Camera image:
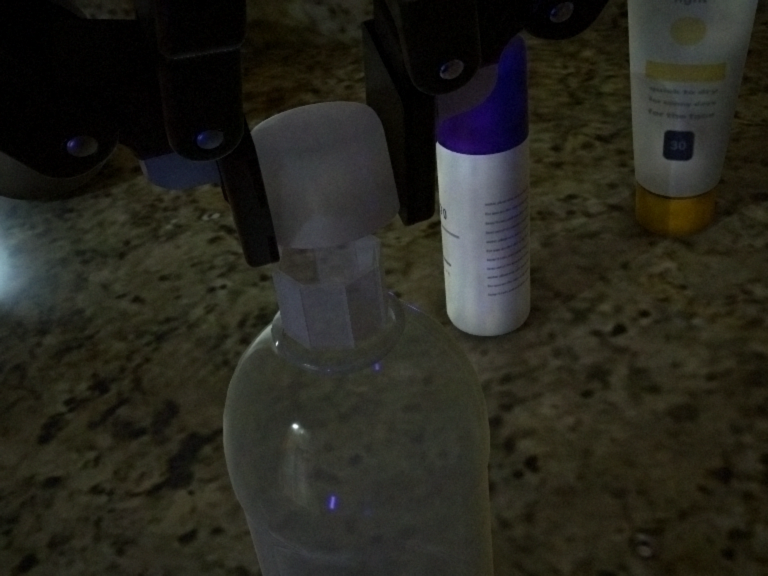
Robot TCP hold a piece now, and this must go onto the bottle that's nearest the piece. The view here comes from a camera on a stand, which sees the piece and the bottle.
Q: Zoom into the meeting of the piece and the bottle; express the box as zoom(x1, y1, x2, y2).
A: zoom(220, 100, 520, 400)
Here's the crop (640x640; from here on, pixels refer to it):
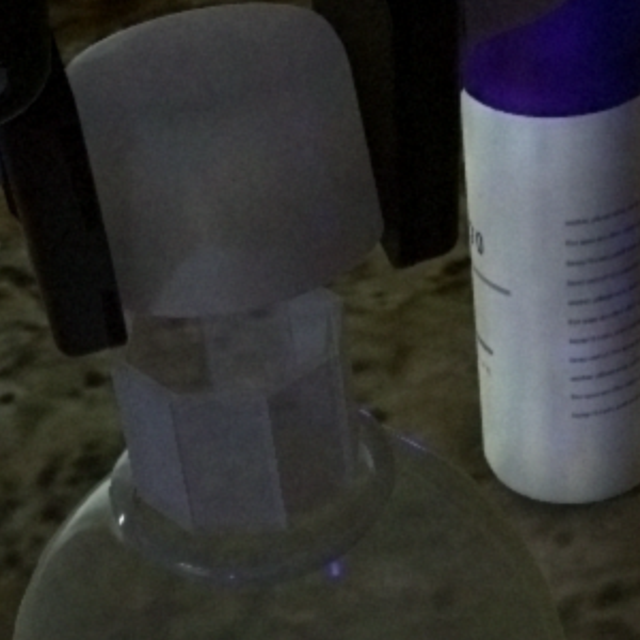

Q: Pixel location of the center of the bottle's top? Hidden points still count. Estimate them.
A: (227,331)

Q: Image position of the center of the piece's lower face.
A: (237,245)

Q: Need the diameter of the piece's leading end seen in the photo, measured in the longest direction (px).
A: 300 px

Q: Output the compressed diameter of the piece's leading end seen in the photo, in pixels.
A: 125 px

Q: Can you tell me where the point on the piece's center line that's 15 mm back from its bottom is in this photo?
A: (205,96)

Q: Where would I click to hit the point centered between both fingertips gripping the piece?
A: (233,232)

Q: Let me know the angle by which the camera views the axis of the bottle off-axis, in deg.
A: 55 deg

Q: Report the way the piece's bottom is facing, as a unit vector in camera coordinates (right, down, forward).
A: [0.17, 0.86, 0.49]

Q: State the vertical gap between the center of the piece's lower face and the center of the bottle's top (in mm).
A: 5.6 mm

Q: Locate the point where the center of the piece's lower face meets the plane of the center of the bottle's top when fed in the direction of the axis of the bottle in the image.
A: (245,295)

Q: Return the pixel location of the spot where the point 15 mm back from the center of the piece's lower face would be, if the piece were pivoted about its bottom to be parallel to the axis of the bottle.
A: (213,105)

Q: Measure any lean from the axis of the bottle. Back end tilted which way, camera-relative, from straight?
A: Away from the camera.

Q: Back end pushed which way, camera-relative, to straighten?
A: Toward the camera.

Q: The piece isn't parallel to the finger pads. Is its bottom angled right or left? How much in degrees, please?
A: Left, 1 deg

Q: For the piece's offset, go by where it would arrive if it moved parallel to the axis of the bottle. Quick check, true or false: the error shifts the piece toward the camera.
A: False

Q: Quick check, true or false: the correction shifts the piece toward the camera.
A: True

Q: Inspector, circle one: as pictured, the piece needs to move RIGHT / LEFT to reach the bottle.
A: Left

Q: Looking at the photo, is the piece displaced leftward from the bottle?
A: No
